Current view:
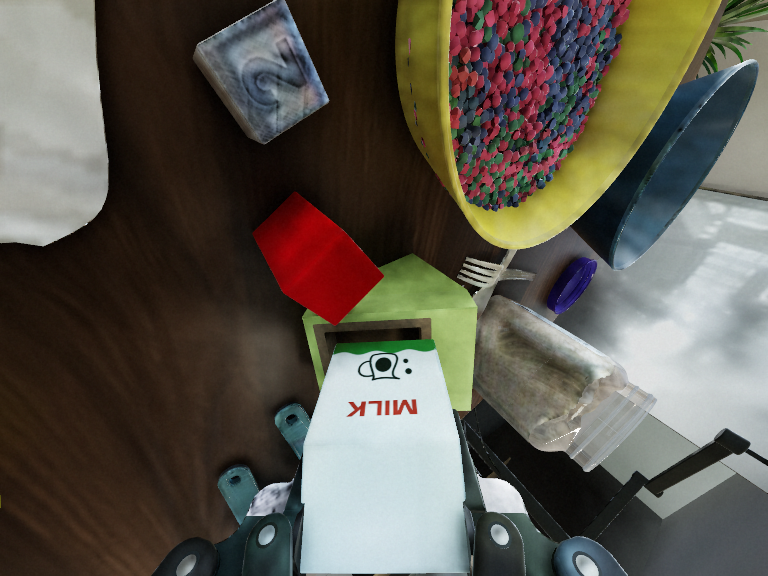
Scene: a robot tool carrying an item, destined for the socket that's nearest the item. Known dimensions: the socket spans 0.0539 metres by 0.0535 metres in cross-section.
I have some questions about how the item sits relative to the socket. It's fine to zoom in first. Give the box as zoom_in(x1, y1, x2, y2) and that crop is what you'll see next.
zoom_in(140, 166, 550, 576)
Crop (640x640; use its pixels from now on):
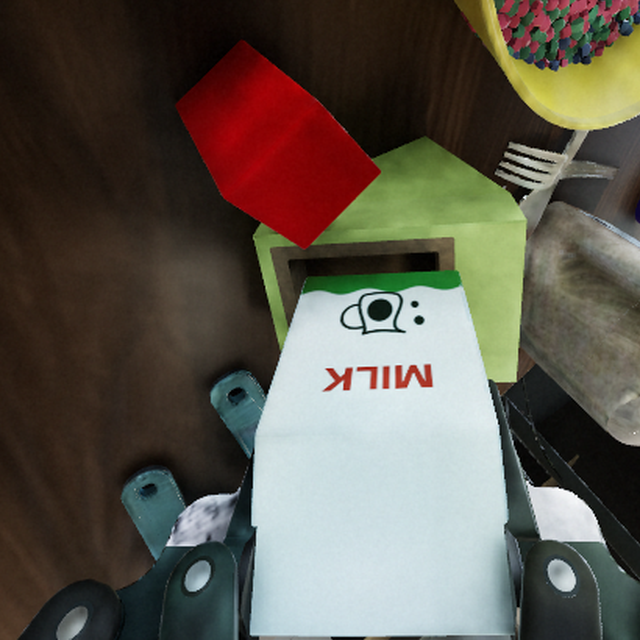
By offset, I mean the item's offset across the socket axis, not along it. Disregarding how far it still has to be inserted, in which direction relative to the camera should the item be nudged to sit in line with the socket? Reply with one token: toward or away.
away
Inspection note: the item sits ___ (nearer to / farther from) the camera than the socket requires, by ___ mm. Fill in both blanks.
Nearer to, 3 mm
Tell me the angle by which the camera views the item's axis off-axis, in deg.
44
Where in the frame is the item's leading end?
[387, 331]
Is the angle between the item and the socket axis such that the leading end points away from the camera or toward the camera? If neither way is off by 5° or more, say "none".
none
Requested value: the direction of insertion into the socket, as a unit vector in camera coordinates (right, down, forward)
[0.03, -0.40, 0.91]
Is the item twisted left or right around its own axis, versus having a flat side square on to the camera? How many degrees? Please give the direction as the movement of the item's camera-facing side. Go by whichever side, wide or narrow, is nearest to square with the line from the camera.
5° left
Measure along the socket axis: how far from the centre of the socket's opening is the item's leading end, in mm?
10 mm
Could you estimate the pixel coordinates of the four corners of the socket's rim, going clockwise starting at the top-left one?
[287, 259], [438, 251], [442, 366], [310, 371]
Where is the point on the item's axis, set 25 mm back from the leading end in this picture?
[385, 393]
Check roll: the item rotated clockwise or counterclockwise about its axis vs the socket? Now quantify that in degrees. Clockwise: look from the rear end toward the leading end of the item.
0°
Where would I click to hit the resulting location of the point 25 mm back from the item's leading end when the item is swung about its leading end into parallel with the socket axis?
[385, 391]
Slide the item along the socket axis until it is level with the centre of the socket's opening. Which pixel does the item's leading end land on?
[387, 312]
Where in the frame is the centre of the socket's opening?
[369, 316]
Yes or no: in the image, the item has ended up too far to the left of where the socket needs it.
No
